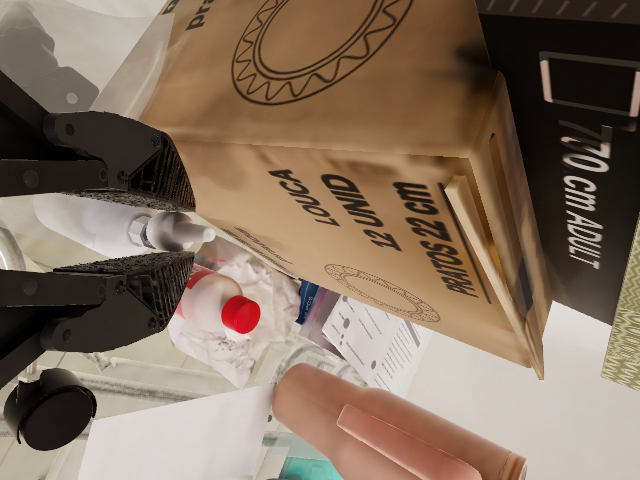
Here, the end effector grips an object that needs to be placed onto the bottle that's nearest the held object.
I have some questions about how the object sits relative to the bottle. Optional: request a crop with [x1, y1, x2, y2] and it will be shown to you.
[110, 180, 230, 300]
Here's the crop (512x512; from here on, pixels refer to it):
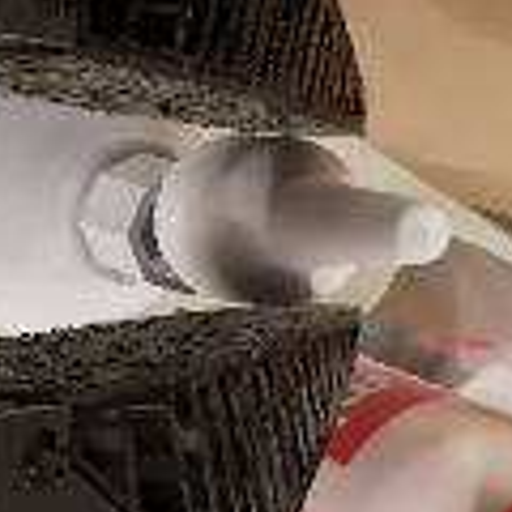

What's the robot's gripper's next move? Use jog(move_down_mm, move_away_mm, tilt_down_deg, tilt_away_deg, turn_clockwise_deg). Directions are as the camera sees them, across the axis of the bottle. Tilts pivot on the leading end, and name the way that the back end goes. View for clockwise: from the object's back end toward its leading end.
jog(3.2, -3.7, 6, 8, 0)

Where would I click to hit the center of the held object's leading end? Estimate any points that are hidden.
(236, 218)

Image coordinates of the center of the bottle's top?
(190, 232)

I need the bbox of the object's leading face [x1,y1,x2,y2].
[150, 134, 315, 302]

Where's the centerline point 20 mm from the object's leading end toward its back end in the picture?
(319, 224)

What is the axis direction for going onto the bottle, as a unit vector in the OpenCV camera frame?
[-0.77, -0.19, 0.61]

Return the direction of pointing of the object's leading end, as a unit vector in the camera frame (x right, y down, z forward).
[-0.72, -0.05, 0.70]

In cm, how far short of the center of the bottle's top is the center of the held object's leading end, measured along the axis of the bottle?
0.2 cm

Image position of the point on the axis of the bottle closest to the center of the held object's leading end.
(198, 235)

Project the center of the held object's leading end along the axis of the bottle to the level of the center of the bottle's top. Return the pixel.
(228, 215)
